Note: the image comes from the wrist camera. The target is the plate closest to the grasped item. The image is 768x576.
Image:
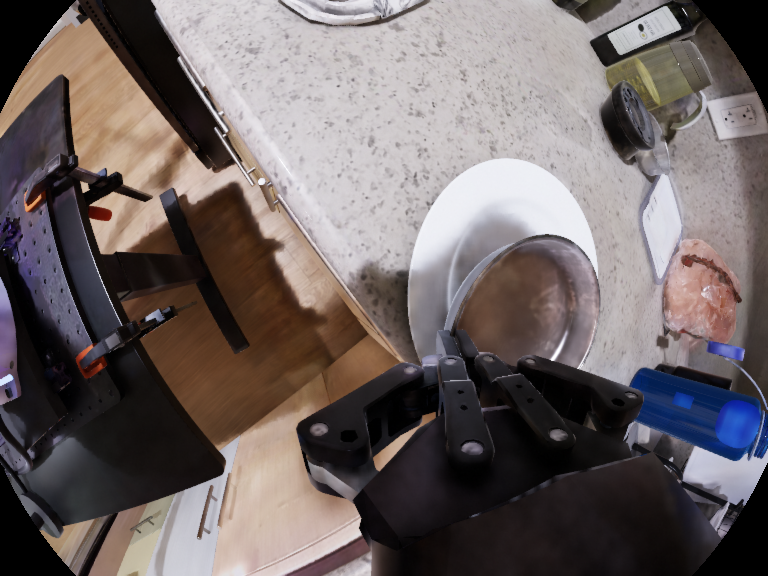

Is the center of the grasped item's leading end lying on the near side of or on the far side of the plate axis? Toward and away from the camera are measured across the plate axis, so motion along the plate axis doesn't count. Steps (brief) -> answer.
Leading end at [515, 325], plate at [530, 291]
Gap along the axis ≈ 20.2 mm
Pushed straight in, it lands at [498, 320]
Its miss has a component of 26.3 px to the near side
Scale that way ≈ 0.88 px/mm
Offset = 26.3 / 0.88 = 29.9 mm
Answer: near side
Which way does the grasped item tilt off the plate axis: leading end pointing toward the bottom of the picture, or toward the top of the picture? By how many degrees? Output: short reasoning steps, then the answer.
Leading end at [515, 325]
20 mm back along its center line: [532, 335]
If it were straight, that would be at [535, 330]
The difference has a component of 5.0 px toward the bottom of the picture
At about 1.51 px/mm, that's 5.0 / 1.51 = 3.3 mm
Its tail end leans asin(3.3 / 20) = 9° that way, so its leading end points toward the top of the picture
Answer: up, 9°
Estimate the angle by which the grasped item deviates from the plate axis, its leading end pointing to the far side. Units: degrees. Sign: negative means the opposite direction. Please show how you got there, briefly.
Leading end at [515, 325]
20 mm back along its center line: [532, 335]
If it were straight, that would be at [535, 330]
The difference has a component of 1.0 px to the near side
At about 0.97 px/mm, that's 1.0 / 0.97 = 1.0 mm
Its tail end leans asin(1.0 / 20) = 3° that way, so its leading end points to the far side
Answer: 3
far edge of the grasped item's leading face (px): [563, 332]
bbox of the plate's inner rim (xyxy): [416, 164, 594, 410]
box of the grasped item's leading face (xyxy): [444, 246, 568, 393]
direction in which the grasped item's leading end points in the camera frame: [-0.21, -0.23, 0.95]
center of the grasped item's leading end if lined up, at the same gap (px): [548, 293]
